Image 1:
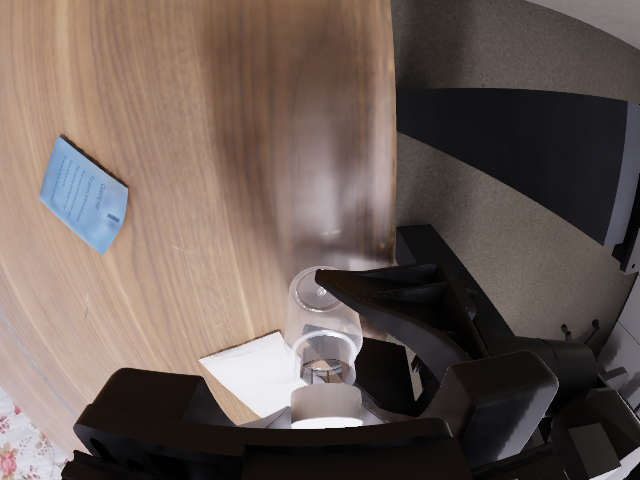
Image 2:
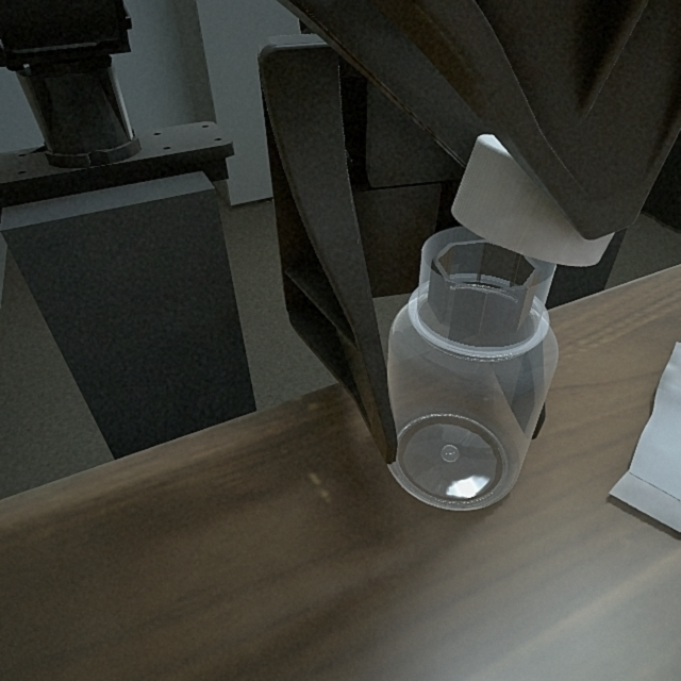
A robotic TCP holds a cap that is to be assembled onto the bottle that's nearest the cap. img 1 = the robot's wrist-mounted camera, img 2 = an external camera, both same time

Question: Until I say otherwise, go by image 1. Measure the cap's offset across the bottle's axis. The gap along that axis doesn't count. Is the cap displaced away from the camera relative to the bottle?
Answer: Yes

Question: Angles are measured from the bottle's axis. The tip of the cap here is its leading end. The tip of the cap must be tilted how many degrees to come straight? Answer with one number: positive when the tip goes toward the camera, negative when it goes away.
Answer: -16°

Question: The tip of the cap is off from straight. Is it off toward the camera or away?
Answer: toward
